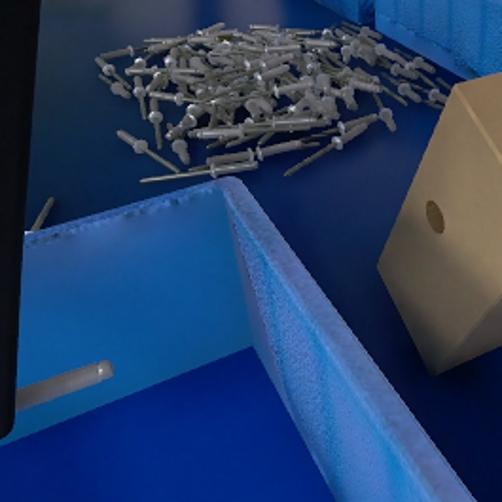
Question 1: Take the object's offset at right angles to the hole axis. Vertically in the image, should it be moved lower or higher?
Higher
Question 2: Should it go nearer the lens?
No
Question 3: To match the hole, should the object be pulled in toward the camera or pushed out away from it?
Pushed out
